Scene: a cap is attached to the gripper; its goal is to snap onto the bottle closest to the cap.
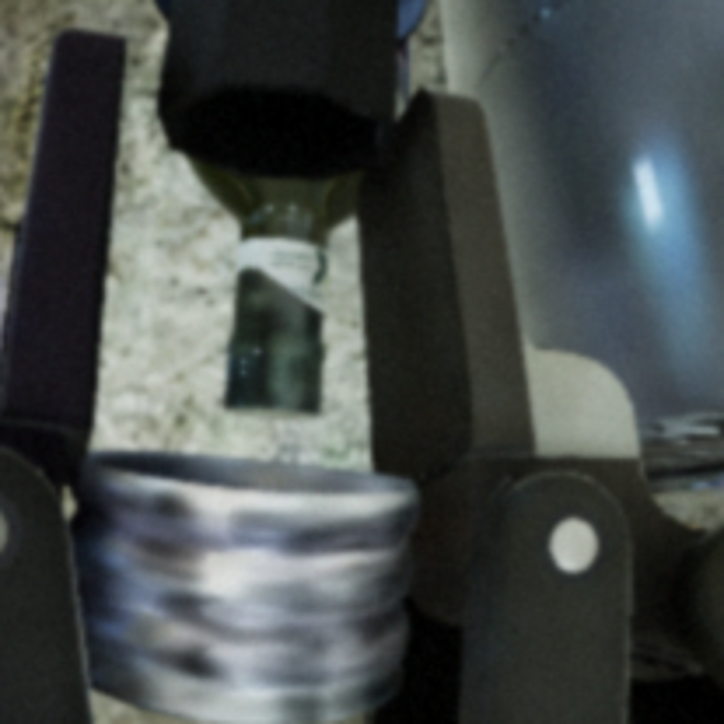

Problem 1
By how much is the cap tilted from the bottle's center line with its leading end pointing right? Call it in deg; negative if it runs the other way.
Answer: 1
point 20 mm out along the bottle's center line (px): (261, 339)
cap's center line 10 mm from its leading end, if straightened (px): (237, 585)
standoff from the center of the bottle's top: 0.0321 m
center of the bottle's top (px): (277, 137)
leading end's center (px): (246, 471)
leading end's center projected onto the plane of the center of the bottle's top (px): (274, 128)
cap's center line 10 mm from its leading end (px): (236, 583)
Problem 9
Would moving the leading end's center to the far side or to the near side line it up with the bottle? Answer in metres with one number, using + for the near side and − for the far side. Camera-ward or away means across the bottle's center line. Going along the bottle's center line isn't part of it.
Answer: -0.0019
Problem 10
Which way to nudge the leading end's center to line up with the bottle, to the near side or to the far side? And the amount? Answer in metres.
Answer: far side, 0.0019 m
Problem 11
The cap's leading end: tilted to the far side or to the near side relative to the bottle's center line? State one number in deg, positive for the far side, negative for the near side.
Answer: -8
